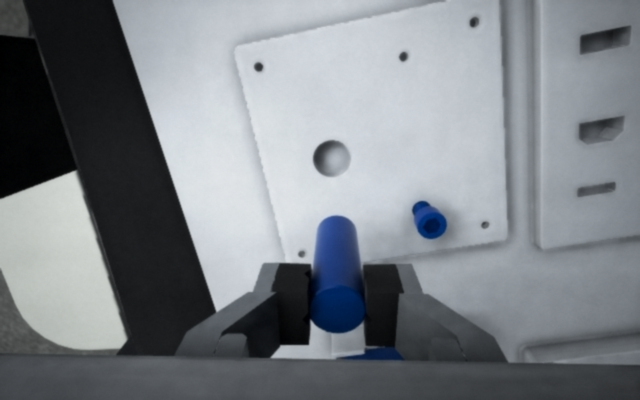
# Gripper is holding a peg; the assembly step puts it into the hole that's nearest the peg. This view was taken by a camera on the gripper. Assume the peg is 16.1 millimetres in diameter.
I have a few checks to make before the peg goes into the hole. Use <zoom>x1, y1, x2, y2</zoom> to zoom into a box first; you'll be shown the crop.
<zoom>180, 110, 430, 360</zoom>
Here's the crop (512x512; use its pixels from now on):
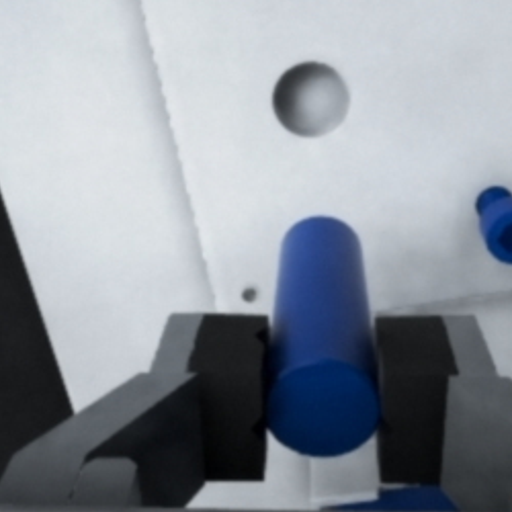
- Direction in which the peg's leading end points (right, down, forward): [0.04, -0.35, 0.94]
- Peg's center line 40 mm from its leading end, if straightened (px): [322, 366]
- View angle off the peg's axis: 25.7 degrees
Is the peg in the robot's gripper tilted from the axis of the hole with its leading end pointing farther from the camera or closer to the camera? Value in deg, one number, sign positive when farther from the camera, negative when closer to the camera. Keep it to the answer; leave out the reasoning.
-1.5
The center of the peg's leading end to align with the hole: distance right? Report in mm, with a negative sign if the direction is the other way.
-2.0
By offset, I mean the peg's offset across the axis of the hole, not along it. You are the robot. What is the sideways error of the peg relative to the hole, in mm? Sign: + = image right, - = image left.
+2.0 mm
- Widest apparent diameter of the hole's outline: 77 px
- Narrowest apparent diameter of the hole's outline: 75 px
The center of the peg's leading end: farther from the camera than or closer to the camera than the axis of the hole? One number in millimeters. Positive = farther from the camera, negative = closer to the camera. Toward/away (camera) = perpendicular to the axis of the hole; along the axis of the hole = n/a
23.2
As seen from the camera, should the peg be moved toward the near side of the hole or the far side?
near
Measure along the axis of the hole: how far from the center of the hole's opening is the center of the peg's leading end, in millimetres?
Can't tell exactly when looking along the axis: roughly 22 to 40 mm. A side view would help.
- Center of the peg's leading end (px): [320, 252]
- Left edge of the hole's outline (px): [272, 101]
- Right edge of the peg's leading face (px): [362, 253]
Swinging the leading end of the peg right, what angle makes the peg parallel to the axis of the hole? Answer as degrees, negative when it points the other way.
-0.2
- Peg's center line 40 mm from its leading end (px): [321, 372]
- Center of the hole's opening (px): [311, 100]
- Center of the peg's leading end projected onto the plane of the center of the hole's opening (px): [320, 197]
